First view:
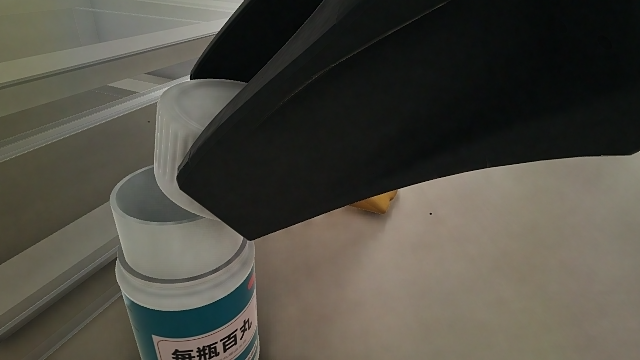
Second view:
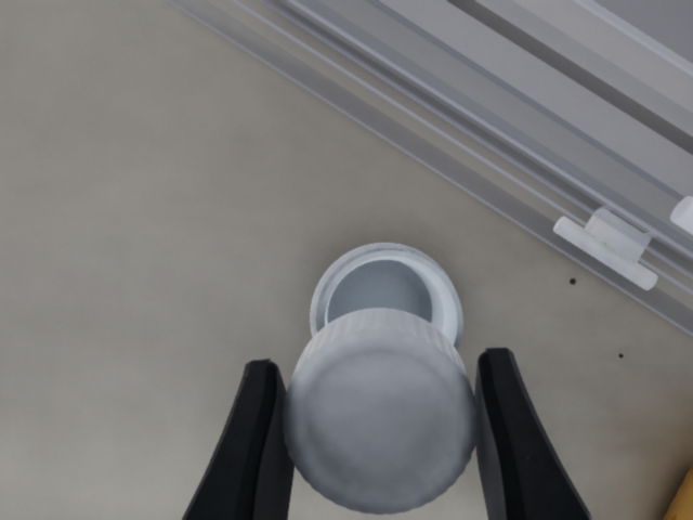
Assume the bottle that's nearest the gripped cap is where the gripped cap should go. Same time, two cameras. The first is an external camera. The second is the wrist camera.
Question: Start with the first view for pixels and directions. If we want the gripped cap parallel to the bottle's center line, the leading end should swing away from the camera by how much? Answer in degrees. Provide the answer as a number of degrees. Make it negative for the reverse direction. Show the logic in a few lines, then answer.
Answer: Leading end at (232, 176)
10 mm back along its center line: (239, 140)
If it were straight, that would be at (230, 138)
The difference has a component of 1.7 px toward the camera
At about 1.86 px/mm, that's 1.7 / 1.86 = 0.9 mm
Its rear end leans asin(0.9 / 10) = 5° that way, so its leading end points away from the camera
Answer: -5

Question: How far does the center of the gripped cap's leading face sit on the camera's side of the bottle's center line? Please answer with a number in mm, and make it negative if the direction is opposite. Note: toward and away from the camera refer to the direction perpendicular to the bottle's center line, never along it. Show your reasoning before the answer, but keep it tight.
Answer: Leading end at (232, 176), bottle at (177, 188)
Gap along the axis ≈ 4.5 mm
Pushed straight on, it lands at (233, 191)
Its miss has a component of 9.8 px toward the camera
Scale that way ≈ 2.08 px/mm
Offset = 9.8 / 2.08 = 4.7 mm
Answer: 4.7
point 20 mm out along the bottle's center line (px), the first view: (165, 112)
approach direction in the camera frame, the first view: [-0.05, 0.86, 0.51]
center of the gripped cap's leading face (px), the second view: (380, 391)
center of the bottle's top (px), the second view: (391, 322)
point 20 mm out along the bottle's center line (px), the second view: (398, 327)
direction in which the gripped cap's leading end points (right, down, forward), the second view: [0.06, -0.17, 0.98]
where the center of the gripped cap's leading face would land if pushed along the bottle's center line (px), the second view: (379, 387)
